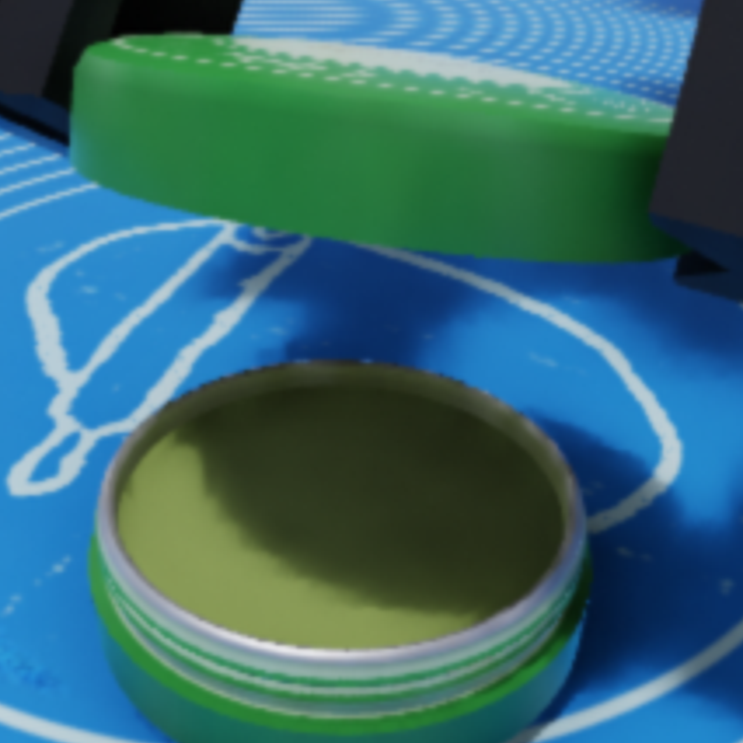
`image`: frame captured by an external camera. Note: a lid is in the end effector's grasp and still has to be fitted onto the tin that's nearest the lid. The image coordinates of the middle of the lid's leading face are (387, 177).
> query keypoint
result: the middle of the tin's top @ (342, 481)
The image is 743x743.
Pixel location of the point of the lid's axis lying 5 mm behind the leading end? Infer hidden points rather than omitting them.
(396, 112)

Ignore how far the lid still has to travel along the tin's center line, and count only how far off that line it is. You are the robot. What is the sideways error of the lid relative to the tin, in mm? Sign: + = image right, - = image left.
+2.5 mm

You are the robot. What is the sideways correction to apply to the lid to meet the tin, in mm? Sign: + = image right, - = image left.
-2.5 mm

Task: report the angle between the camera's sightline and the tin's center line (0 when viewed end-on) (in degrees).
53°

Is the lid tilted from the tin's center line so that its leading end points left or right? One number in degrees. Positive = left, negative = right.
5

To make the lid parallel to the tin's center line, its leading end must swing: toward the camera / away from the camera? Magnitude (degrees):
Away, 11°

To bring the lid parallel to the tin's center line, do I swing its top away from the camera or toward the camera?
Toward

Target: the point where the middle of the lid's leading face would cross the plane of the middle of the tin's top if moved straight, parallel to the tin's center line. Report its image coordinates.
(372, 454)

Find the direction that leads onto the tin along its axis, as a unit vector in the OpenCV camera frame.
[-0.05, 0.76, 0.65]

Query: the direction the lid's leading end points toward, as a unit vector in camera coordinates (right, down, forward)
[-0.13, 0.87, 0.48]

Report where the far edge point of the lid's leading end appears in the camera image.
(381, 136)

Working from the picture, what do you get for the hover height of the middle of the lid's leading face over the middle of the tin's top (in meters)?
0.0253 m

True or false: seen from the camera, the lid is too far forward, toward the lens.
False

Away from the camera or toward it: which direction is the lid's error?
Away from the camera.
